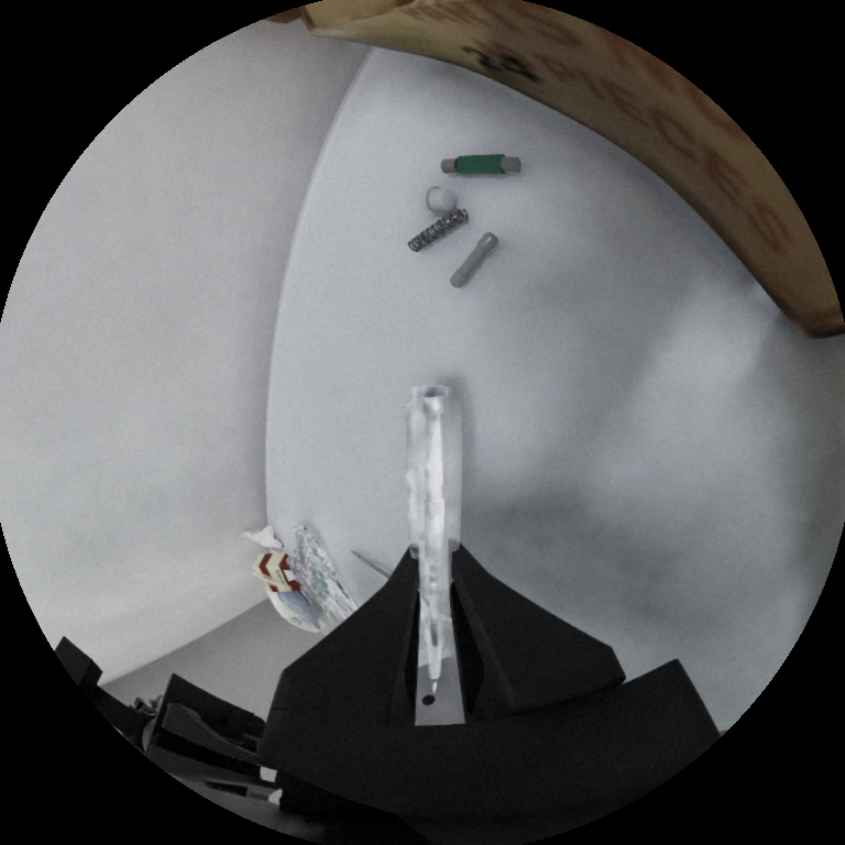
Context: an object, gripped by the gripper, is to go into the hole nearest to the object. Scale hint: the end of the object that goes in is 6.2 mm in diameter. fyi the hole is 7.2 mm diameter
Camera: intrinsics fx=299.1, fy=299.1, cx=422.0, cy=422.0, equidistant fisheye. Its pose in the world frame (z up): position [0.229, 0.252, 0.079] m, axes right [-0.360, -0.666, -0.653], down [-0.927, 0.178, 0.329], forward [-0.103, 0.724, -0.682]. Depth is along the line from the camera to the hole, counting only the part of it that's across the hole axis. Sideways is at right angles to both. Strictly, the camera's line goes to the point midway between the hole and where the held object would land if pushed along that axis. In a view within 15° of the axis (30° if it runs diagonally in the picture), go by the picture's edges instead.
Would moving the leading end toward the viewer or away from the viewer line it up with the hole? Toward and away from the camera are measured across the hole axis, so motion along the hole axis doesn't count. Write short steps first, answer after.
Leading end at [433, 690], hole at [428, 700]
Gap along the axis ≈ 9.7 mm
Pushed straight in, it lands at [440, 698]
Its miss has a component of 5.1 px toward the viewer
Scale that way ≈ 1.42 px/mm
Offset = 5.1 / 1.42 = 3.6 mm
Answer: Away

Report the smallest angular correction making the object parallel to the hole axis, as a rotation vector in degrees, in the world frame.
[0, -13, 15]

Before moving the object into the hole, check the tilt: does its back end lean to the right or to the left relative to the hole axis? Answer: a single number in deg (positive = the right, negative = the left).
+17

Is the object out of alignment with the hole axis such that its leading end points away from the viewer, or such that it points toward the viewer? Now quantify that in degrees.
11° away

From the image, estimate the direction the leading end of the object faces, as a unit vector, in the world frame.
[-0.94, 0.26, 0.22]

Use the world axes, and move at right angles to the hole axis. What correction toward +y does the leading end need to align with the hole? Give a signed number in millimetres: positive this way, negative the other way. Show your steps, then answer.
Move to the right ≈ -5.4 mm, along [0.00, -0.29, -0.96]
Move away from the viewer ≈ 3.6 mm, along [0.00, 0.96, -0.29]
y: -5.4 × -0.29 + 3.6 × 0.96 = 5.0 mm
Answer: +5.0

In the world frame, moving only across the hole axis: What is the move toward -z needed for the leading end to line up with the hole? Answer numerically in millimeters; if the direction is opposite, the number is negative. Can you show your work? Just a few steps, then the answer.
Move to the right ≈ -5.4 mm, along [0.00, -0.29, -0.96]
Move away from the viewer ≈ 3.6 mm, along [0.00, 0.96, -0.29]
z: -5.4 × -0.96 + 3.6 × -0.29 = 4.1 mm
Answer: -4.1

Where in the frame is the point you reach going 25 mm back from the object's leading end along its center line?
[434, 665]

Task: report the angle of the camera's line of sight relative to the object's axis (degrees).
31

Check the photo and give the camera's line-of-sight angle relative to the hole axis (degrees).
36

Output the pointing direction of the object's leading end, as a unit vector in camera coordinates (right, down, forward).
[0.02, 0.99, 0.14]

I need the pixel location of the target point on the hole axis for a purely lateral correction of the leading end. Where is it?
[421, 692]

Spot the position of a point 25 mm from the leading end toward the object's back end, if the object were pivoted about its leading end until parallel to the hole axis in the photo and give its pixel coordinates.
[415, 666]
